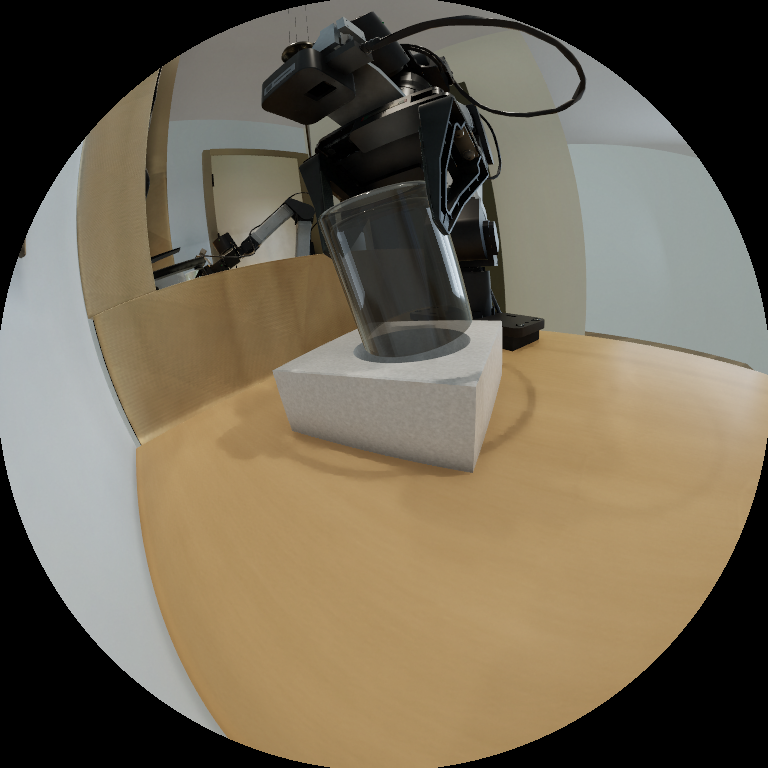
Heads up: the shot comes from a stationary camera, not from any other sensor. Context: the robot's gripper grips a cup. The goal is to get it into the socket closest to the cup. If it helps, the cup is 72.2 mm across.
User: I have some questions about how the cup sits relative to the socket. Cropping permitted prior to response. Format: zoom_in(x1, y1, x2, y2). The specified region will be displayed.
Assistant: zoom_in(280, 170, 580, 470)
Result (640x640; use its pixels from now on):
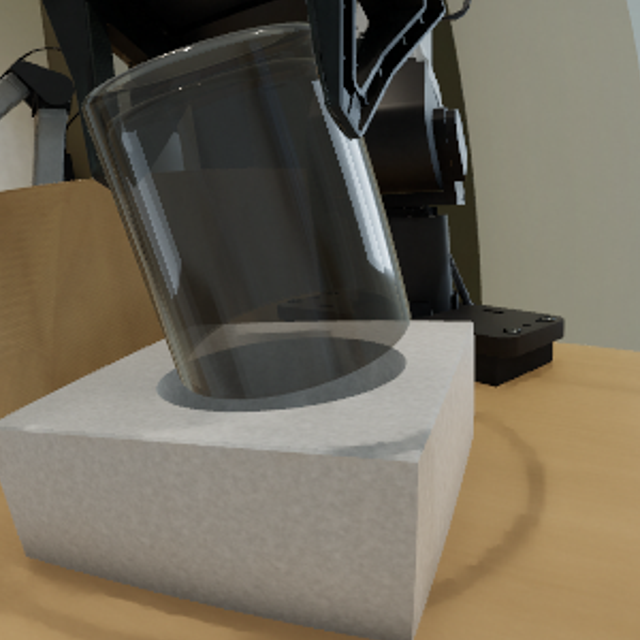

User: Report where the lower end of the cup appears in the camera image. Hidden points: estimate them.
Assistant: [291, 335]

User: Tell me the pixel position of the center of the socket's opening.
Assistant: [280, 367]

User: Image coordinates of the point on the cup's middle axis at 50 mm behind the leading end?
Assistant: [241, 175]

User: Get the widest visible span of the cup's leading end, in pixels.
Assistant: 239 px

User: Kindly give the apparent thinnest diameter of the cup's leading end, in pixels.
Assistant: 95 px

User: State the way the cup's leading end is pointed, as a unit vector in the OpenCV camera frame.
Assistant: [0.32, 0.79, 0.53]

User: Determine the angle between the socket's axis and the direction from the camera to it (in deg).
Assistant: 75°

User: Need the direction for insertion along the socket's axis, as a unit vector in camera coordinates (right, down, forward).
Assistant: [0.15, 0.91, 0.40]

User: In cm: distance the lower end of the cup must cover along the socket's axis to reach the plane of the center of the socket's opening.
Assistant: 0.94 cm

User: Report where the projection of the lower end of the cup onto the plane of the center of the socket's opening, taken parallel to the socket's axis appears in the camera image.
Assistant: [295, 364]

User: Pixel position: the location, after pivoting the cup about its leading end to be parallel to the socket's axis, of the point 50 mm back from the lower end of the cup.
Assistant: [270, 169]

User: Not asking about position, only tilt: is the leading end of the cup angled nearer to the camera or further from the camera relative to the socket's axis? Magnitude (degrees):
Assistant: Further, 10°

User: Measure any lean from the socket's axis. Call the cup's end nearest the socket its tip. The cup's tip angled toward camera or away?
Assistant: away

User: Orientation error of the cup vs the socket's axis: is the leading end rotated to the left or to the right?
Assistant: Right

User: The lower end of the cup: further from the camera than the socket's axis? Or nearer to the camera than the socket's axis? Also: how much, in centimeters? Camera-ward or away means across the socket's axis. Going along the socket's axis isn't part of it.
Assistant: Can't tell exactly from this view: somewhere between 0.60 cm nearer and 0.50 cm further. I'd look again from closer, or from another side.

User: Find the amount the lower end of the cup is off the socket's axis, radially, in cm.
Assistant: 0.48 cm
